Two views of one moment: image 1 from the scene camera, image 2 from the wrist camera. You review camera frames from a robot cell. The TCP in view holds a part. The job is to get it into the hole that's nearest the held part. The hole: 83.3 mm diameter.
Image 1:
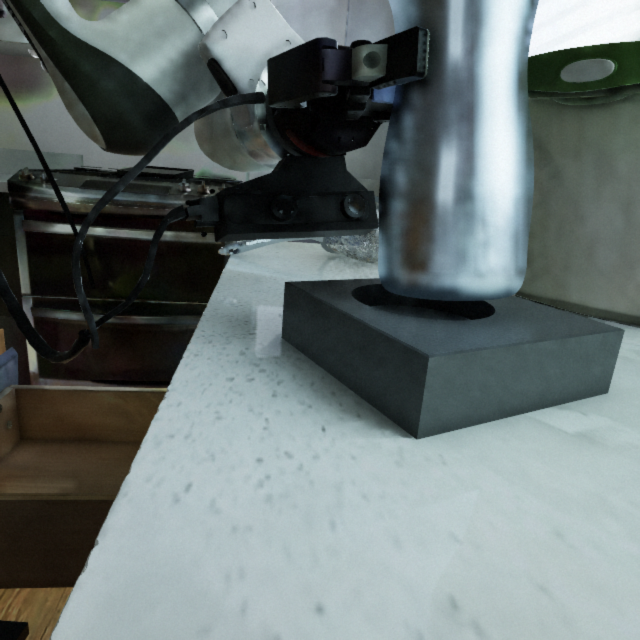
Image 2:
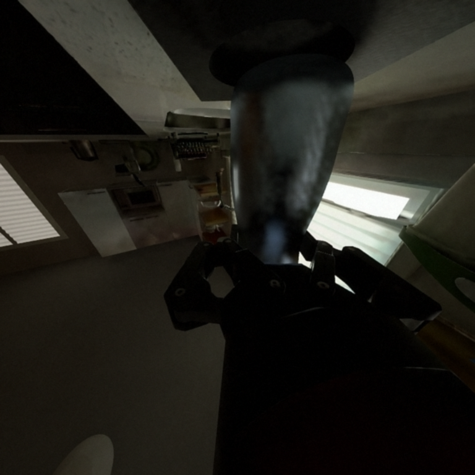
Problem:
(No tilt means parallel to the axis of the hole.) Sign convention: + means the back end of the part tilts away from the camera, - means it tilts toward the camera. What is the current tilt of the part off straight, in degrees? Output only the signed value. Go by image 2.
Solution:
-6
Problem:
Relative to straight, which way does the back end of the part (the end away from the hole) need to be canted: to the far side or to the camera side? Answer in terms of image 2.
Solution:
Far side
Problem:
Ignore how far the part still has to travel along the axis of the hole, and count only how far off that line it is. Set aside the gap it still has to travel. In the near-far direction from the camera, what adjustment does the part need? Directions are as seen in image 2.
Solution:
Move it nearer the camera.
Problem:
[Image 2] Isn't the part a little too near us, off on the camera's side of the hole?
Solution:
No
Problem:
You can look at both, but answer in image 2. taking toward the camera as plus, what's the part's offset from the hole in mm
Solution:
-10.5 mm
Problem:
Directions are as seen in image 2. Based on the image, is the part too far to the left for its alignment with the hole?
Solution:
No
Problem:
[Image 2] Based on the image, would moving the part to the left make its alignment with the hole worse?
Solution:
No
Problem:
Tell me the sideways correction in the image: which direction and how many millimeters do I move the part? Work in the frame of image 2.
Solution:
Left, 10.0 mm
